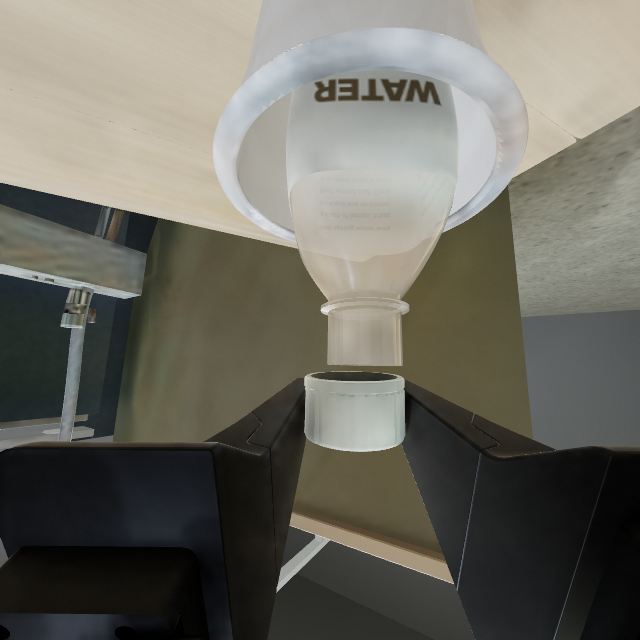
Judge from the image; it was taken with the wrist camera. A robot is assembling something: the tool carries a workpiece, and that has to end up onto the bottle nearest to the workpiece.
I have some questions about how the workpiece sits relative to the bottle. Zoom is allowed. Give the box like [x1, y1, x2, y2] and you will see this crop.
[270, 290, 460, 480]
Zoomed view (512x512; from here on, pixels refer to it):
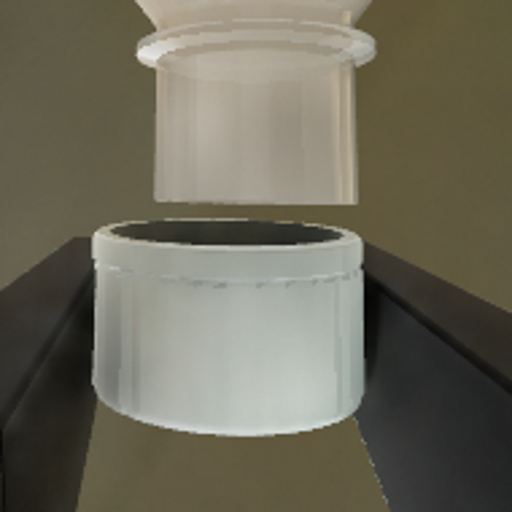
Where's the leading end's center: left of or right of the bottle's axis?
left
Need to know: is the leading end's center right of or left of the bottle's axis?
left
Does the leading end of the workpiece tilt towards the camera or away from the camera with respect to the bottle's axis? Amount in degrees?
towards, 6°
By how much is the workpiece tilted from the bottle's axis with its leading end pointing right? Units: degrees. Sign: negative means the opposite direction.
0
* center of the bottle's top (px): [254, 202]
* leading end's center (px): [224, 231]
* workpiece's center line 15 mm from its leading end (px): [225, 356]
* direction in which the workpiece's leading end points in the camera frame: [0.01, -1.00, 0.08]
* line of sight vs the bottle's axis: 89°
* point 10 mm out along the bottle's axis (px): [254, 286]
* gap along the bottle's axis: 3.5 mm
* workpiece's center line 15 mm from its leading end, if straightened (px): [224, 358]
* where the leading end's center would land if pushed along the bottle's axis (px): [225, 202]
